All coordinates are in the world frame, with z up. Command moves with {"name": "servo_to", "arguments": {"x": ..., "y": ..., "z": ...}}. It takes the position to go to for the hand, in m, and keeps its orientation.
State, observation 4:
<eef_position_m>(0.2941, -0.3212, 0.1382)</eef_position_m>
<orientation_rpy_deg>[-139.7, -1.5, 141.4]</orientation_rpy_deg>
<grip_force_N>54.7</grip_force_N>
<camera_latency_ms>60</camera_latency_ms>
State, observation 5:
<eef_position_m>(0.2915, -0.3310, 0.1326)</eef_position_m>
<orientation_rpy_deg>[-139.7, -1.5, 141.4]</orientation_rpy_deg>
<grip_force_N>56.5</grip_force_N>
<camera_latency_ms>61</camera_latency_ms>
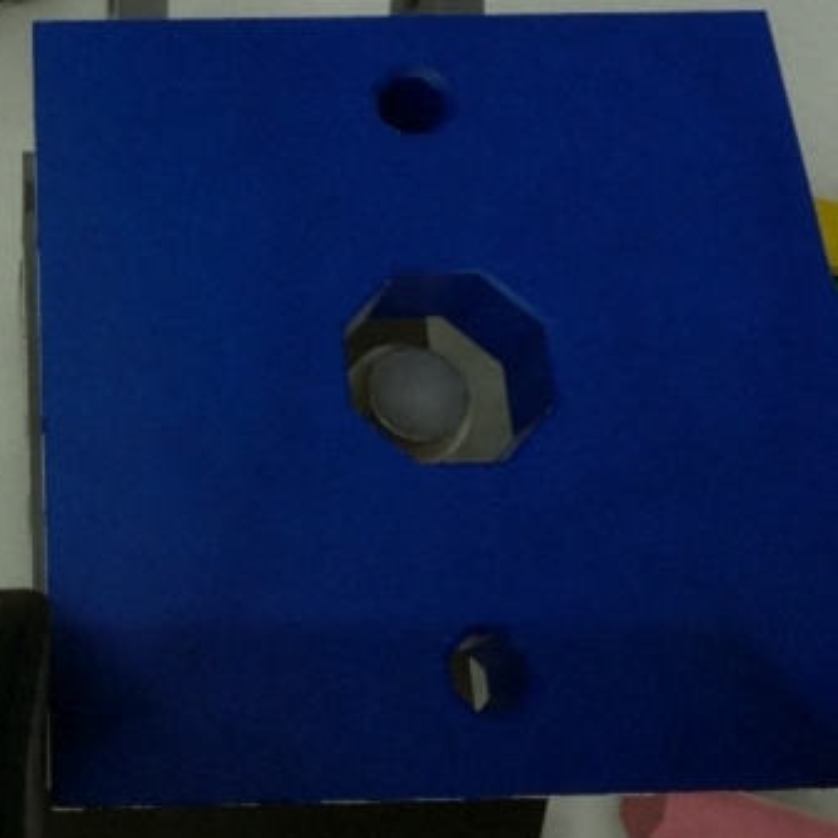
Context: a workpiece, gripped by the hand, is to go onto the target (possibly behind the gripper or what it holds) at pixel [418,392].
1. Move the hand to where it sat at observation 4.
{"name": "servo_to", "arguments": {"x": 0.2941, "y": -0.3212, "z": 0.1382}}
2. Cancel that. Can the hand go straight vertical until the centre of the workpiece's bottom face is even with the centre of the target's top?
{"name": "servo_to", "arguments": {"x": 0.2915, "y": -0.3310, "z": 0.1308}}
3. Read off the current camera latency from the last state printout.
61 ms
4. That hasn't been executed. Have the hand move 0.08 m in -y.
{"name": "servo_to", "arguments": {"x": 0.2915, "y": -0.4110, "z": 0.1326}}
